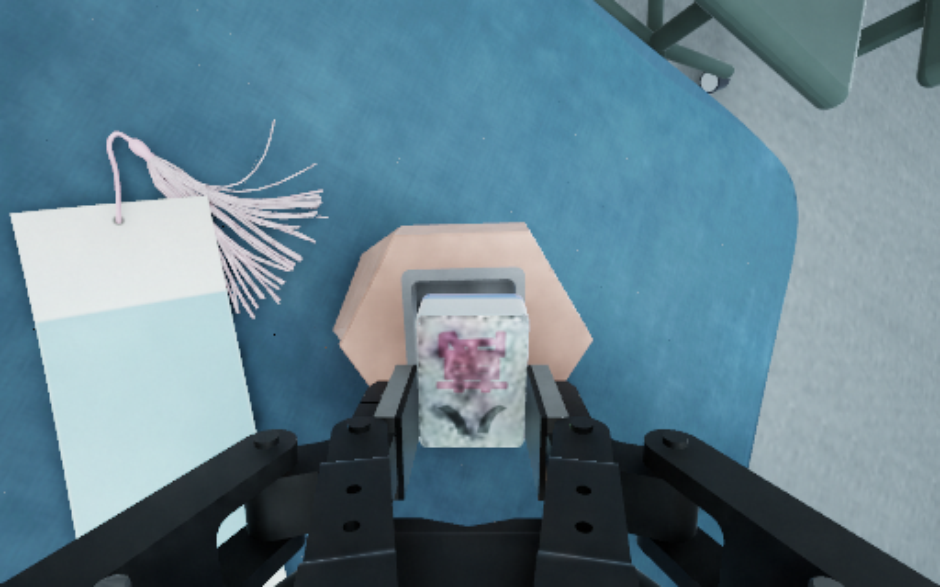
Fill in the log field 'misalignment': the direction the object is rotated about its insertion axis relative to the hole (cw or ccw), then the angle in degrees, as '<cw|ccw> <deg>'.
cw 2
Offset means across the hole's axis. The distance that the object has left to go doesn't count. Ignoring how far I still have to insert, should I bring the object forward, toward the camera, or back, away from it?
I should bring it back.
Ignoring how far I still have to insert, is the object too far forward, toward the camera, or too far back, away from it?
It's too far forward.
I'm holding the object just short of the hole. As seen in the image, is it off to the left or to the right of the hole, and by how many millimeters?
To the right, 2.8 mm
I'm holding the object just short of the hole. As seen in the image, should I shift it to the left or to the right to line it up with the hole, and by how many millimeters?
To the left, 2.8 mm
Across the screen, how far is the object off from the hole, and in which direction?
2.8 mm to the right
